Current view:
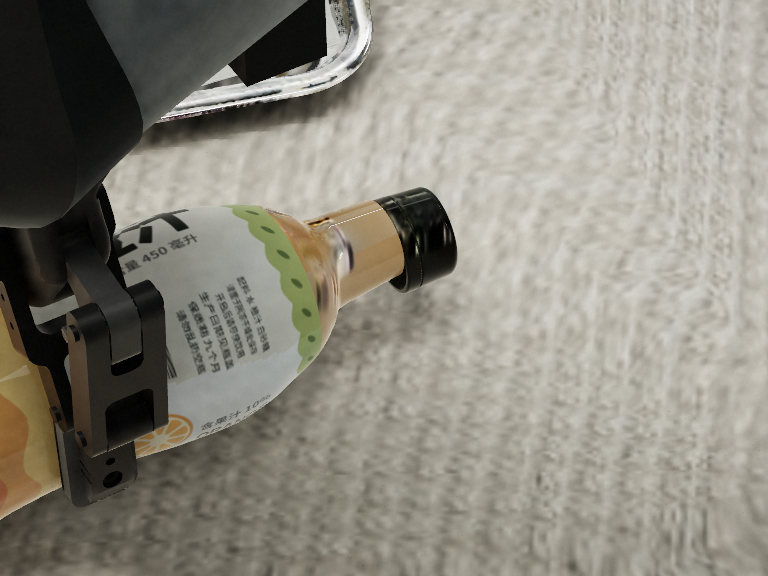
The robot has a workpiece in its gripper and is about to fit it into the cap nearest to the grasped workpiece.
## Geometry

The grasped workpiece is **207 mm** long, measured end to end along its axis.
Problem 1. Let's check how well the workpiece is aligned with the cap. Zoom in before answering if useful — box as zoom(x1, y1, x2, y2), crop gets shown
zoom(110, 90, 480, 460)
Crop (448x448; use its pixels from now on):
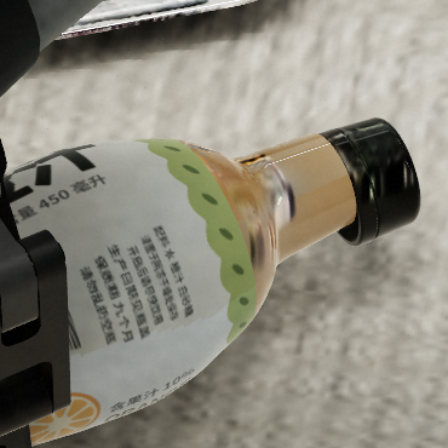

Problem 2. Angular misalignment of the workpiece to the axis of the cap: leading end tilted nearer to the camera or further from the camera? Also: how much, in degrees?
4 degrees further

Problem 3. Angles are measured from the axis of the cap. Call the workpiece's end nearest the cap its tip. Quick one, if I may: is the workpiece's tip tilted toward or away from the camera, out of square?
Away

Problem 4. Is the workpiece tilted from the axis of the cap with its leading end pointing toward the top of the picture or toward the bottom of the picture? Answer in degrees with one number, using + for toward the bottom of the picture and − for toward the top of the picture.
-4

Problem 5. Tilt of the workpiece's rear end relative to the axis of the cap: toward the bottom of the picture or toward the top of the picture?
Down

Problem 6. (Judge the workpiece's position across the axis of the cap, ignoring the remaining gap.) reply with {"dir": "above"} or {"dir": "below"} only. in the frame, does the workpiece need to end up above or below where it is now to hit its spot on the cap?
{"dir": "below"}

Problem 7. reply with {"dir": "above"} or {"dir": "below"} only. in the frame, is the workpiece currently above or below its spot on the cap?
{"dir": "above"}

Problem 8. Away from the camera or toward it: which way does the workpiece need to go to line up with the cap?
away

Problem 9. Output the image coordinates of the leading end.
(330, 178)

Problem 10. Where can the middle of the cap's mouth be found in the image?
(335, 191)

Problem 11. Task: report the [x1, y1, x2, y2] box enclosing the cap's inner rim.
[312, 140, 359, 241]

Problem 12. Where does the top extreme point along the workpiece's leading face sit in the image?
(311, 132)

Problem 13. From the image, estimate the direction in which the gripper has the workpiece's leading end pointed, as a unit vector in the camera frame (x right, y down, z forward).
[0.85, -0.38, 0.36]

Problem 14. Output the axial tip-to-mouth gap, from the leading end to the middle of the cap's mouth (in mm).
2

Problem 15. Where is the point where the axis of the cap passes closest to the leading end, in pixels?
(328, 193)

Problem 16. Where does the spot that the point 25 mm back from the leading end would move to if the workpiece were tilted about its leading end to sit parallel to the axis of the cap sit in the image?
(244, 209)

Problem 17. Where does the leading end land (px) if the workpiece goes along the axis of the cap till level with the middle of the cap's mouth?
(337, 176)

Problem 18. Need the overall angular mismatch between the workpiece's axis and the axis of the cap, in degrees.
6
